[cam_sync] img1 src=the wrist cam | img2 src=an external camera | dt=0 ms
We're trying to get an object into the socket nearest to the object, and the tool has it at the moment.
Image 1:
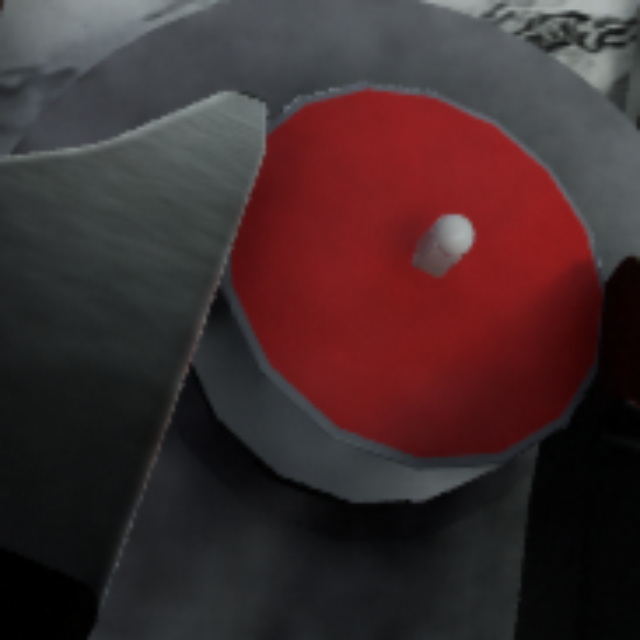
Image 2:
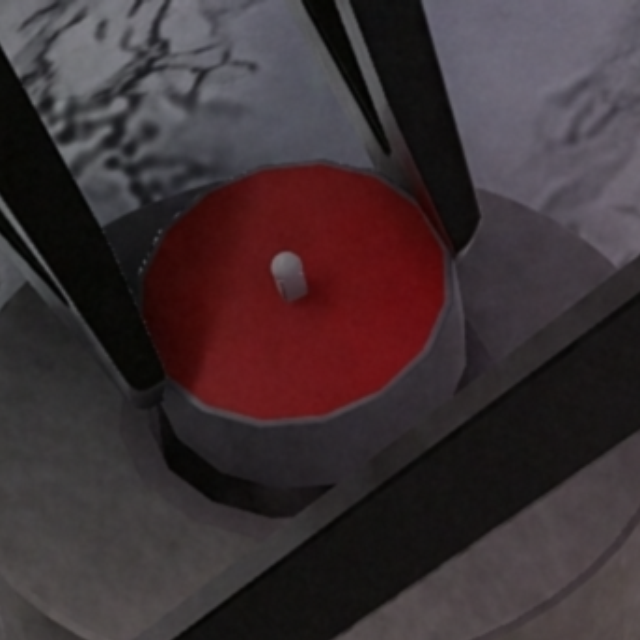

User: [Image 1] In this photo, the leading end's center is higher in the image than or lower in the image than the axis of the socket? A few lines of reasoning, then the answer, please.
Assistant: Leading end at [369, 317], socket at [371, 325]
Gap along the axis ≈ 6.4 mm
Pushed straight in, it lands at [357, 333]
Its miss has a component of 8.3 px toward the bottom of the picture
Scale that way ≈ 8.86 px/mm
Offset = 8.3 / 8.86 = 0.9 mm
Final answer: lower
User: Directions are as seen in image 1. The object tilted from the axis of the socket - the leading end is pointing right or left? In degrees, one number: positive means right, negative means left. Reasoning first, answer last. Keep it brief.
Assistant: Leading end at [369, 317]
20 mm back along its center line: [460, 227]
If it were straight, that would be at [417, 251]
The difference has a component of 46.8 px right
At about 11.81 px/mm, that's 46.8 / 11.81 = 4.0 mm
Its top leans asin(4.0 / 20) = 12° that way, so its leading end points left
Final answer: -12
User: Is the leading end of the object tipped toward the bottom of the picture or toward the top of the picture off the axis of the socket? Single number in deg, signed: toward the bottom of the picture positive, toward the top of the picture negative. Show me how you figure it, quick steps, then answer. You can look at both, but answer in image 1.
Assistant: Leading end at [369, 317]
20 mm back along its center line: [460, 227]
If it were straight, that would be at [417, 251]
The difference has a component of 26.9 px toward the top of the picture
At about 11.39 px/mm, that's 26.9 / 11.39 = 2.4 mm
Its top leans asin(2.4 / 20) = 7° that way, so its leading end points toward the bottom of the picture
Final answer: 7
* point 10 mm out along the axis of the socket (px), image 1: [391, 298]
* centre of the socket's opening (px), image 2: [309, 400]
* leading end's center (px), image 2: [309, 353]
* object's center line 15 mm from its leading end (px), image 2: [291, 284]
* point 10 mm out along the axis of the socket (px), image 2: [303, 341]
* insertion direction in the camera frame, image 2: [0.09, 0.71, 0.70]
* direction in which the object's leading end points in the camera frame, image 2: [0.16, 0.53, 0.83]
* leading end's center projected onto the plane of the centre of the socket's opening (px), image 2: [313, 390]
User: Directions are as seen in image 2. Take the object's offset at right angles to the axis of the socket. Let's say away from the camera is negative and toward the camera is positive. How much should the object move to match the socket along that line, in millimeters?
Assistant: +1.6 mm
